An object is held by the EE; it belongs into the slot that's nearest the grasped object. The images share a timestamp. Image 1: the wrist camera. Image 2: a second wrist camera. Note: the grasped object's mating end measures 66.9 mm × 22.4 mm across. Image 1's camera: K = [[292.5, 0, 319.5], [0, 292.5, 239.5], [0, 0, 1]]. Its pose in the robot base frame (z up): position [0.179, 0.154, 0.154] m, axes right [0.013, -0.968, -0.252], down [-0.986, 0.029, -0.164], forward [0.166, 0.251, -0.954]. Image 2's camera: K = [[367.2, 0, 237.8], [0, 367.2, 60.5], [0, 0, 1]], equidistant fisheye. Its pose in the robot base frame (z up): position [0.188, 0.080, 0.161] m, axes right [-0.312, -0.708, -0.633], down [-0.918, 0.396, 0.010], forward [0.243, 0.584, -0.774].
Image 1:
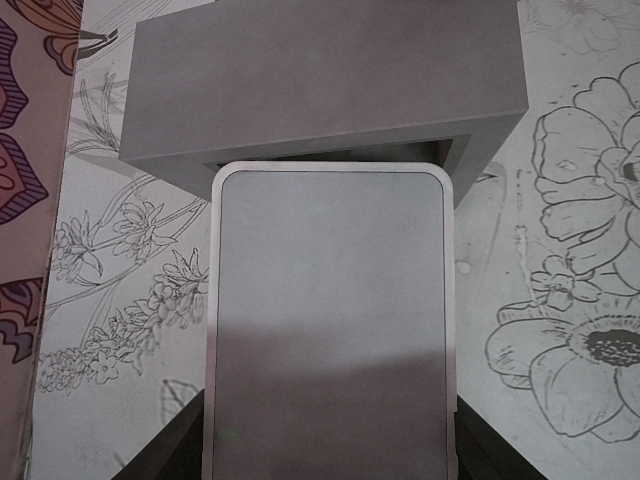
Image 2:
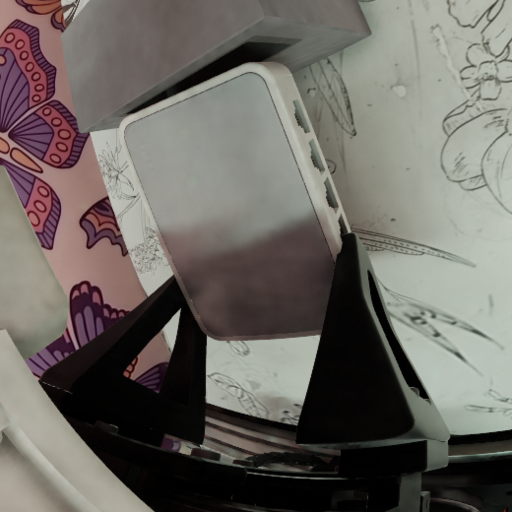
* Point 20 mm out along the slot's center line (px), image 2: (216, 133)

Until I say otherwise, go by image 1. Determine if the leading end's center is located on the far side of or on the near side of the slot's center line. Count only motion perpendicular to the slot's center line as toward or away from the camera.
Near side

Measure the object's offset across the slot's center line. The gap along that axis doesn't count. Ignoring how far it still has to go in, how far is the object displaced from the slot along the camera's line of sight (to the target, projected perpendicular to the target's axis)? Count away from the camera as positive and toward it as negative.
-5.6 mm

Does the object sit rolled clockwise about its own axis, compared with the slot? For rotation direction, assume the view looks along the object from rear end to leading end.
Yes

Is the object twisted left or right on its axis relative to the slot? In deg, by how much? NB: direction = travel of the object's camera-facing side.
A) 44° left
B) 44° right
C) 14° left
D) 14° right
D
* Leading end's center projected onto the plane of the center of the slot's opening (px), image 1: (331, 163)
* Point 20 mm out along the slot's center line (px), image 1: (331, 228)
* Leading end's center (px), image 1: (331, 172)
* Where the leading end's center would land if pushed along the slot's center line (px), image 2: (191, 82)
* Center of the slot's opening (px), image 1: (331, 170)
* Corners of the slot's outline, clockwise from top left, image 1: (215, 164), (453, 138), (439, 176), (253, 190)
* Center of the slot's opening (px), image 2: (200, 82)

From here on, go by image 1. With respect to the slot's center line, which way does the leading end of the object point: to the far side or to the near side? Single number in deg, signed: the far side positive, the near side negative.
-5
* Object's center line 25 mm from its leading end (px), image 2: (218, 155)
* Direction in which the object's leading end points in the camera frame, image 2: [-0.35, -0.92, 0.16]
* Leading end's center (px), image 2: (194, 90)
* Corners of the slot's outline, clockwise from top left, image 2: (124, 114), (247, 41), (293, 44), (172, 108)
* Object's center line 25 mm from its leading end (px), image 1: (330, 252)

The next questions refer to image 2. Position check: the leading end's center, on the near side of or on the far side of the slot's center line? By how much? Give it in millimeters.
4.7 mm to the near side
